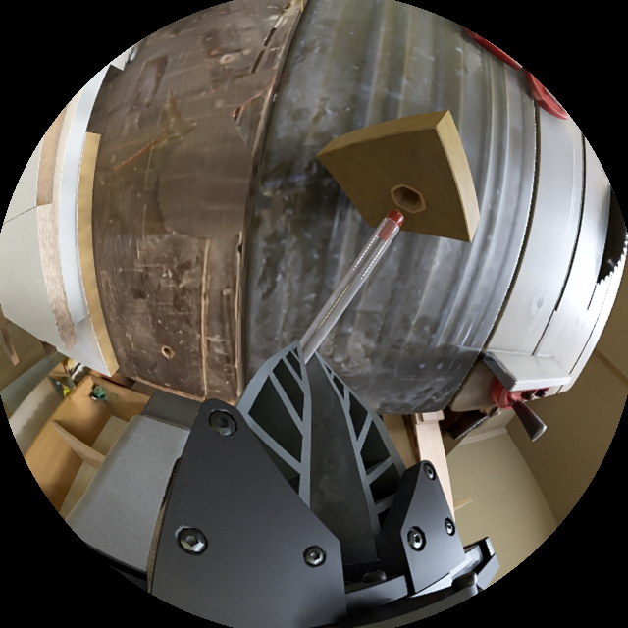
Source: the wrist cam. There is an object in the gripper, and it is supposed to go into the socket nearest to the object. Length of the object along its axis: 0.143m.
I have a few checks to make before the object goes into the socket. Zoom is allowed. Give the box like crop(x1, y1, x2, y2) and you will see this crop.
crop(340, 150, 450, 260)
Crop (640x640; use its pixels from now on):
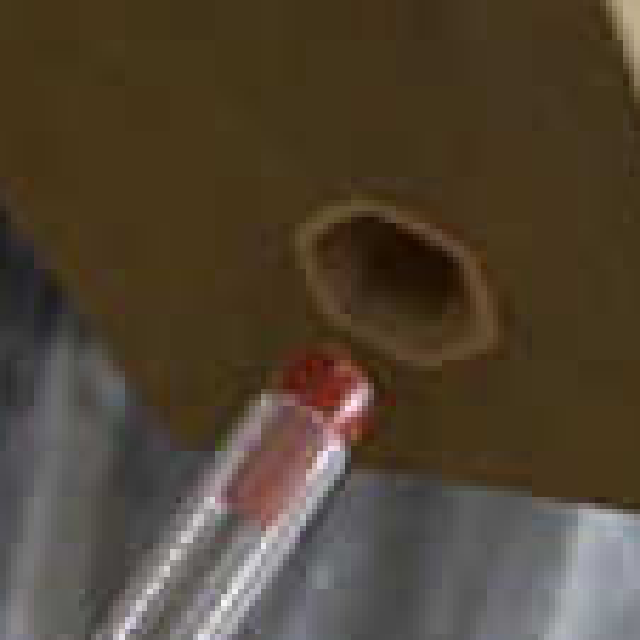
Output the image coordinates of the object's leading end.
[340, 367]
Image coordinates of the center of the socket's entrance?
[394, 285]
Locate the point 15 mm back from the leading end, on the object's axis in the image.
[233, 528]
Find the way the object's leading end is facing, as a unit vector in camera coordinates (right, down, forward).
[0.56, -0.81, -0.16]
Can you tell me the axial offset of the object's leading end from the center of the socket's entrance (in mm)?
7.7
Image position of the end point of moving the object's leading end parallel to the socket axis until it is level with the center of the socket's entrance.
[382, 301]
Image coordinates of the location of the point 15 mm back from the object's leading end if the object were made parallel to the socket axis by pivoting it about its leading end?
[244, 514]
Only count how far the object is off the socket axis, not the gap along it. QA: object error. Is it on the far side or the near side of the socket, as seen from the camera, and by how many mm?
Far side, 2.3 mm
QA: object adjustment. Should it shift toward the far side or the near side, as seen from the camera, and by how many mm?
Near side, 2.3 mm
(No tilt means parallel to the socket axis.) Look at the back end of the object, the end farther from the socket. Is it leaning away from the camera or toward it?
Away
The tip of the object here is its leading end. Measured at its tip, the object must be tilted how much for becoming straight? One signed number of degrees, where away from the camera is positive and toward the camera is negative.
+12°
